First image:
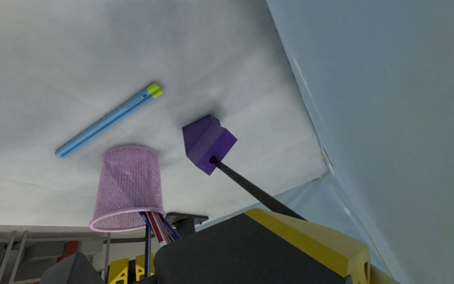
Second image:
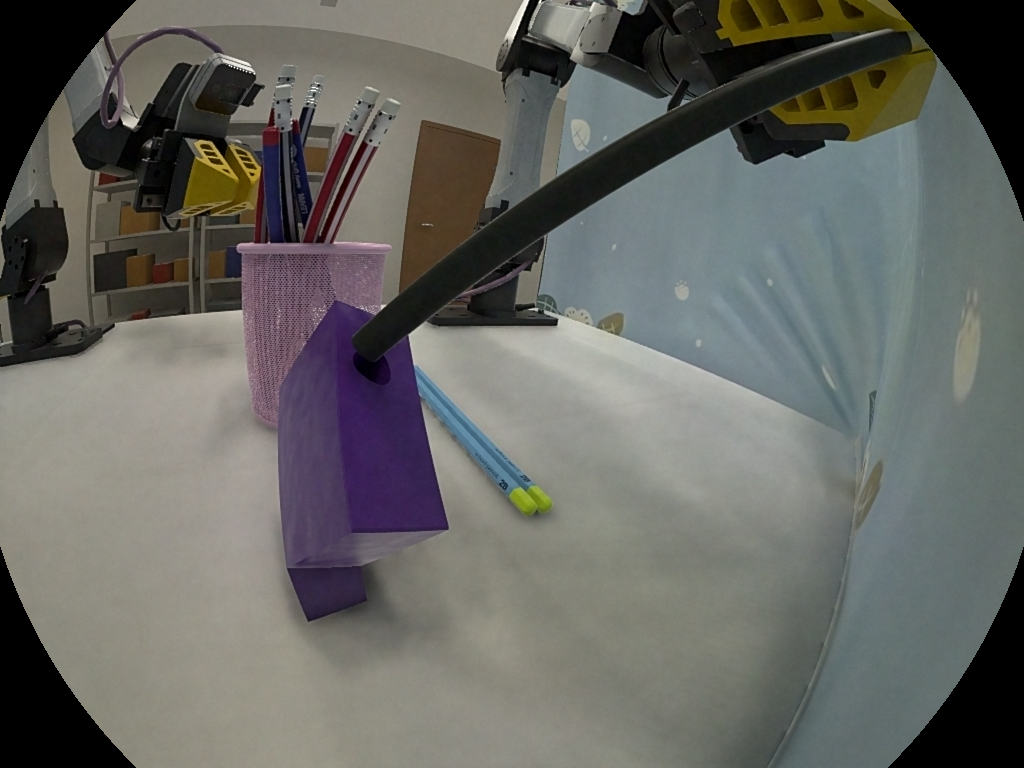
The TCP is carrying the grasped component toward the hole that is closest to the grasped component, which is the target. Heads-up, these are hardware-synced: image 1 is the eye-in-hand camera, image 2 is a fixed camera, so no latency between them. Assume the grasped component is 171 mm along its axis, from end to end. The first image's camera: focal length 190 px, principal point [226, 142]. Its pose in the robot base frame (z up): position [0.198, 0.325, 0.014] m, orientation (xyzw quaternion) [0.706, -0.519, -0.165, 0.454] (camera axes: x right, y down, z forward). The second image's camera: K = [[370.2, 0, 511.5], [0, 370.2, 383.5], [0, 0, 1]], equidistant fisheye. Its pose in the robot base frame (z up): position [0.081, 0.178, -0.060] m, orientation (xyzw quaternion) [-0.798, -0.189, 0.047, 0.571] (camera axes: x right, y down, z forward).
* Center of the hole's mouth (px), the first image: [213, 160]
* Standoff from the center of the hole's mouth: 4.9 mm
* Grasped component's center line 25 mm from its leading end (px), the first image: [225, 169]
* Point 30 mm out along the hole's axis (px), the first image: [225, 168]

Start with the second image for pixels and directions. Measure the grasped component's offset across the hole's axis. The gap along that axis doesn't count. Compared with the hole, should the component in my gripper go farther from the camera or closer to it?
It should go farther from the camera.

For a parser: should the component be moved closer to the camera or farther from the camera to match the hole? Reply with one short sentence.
It should be moved farther from the camera.
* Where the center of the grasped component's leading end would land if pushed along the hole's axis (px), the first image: [216, 162]
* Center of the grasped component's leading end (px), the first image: [217, 163]
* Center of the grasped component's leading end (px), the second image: [365, 346]
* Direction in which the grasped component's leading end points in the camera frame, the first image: [-0.36, -0.12, 0.93]

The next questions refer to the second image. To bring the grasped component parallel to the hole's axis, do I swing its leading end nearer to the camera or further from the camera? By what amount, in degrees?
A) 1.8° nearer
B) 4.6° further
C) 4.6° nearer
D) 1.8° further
B
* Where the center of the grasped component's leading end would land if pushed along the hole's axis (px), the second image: [354, 359]

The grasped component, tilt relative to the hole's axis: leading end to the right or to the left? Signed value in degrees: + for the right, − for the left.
-6.6

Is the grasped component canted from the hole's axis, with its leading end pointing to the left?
Yes
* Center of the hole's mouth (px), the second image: [373, 365]
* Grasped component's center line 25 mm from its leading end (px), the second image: [456, 272]
